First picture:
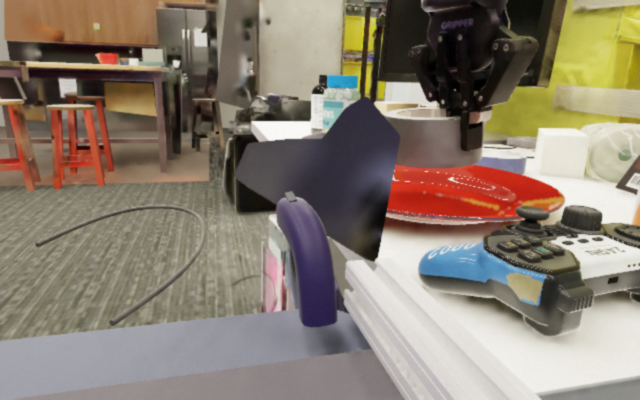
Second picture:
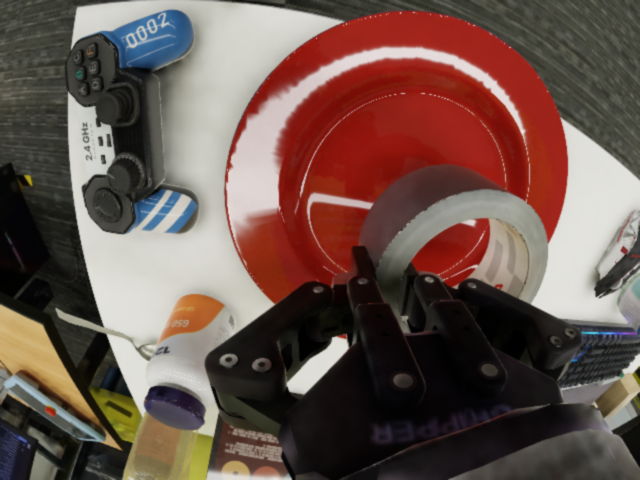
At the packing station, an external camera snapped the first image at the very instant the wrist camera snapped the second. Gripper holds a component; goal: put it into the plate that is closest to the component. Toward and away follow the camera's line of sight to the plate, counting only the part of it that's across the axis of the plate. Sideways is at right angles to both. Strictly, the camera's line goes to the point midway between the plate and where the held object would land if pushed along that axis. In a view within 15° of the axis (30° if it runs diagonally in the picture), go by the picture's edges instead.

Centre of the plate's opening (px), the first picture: (428, 180)
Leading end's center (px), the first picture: (431, 156)
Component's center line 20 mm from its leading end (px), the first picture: (431, 138)
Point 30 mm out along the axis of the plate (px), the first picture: (431, 152)
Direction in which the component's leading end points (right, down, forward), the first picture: [0.05, 0.95, 0.31]
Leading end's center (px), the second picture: (438, 244)
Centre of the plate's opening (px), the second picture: (418, 216)
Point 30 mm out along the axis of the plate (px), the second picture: (433, 239)
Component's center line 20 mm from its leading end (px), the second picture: (450, 259)
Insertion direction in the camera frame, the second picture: [-0.02, -0.51, 0.86]
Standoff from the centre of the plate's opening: 23.7 mm
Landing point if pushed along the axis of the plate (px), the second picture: (427, 226)
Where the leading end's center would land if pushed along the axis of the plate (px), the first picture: (428, 178)

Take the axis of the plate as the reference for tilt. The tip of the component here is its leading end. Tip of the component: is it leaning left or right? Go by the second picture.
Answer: Left.

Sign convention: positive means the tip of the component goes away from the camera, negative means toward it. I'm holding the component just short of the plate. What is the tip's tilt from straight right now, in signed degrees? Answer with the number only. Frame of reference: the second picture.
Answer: 4

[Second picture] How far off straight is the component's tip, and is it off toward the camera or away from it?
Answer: 4°, away from the camera

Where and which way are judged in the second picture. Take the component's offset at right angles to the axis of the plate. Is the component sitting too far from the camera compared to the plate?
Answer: Yes

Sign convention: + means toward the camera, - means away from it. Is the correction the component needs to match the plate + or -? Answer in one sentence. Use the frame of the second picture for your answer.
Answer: The correction is +.
